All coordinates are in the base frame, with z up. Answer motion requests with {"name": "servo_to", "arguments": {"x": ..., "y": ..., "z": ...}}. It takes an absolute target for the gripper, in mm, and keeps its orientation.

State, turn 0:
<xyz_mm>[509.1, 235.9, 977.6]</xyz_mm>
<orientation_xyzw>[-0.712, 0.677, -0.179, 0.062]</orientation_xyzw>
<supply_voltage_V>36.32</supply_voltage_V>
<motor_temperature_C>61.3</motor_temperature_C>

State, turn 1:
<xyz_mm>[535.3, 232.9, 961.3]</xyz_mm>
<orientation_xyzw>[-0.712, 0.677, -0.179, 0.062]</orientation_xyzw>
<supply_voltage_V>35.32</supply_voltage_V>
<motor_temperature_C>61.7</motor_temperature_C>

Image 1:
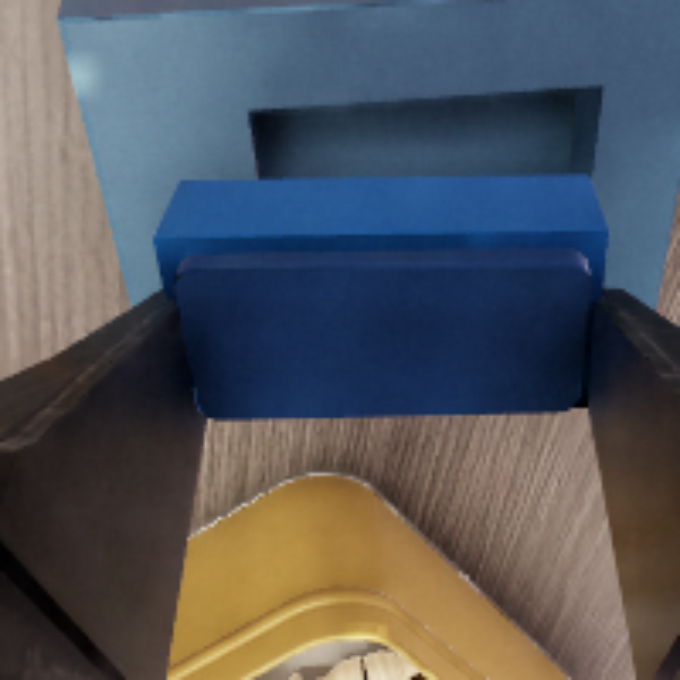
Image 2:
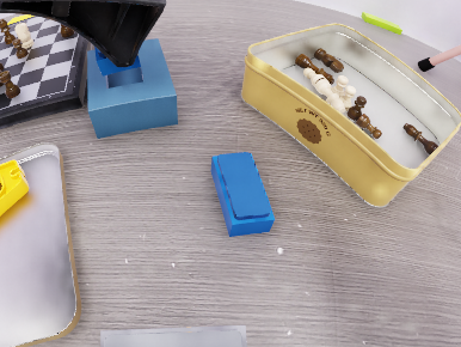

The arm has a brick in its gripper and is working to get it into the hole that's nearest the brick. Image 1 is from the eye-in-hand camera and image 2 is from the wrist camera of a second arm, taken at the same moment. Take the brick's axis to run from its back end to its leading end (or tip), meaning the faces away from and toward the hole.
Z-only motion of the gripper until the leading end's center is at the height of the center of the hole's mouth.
{"name": "servo_to", "arguments": {"x": 535.3, "y": 232.9, "z": 932.1}}
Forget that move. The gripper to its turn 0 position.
{"name": "servo_to", "arguments": {"x": 509.1, "y": 235.9, "z": 977.6}}
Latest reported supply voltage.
35.32 V
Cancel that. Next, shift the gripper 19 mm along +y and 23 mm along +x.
{"name": "servo_to", "arguments": {"x": 558.3, "y": 251.9, "z": 961.3}}
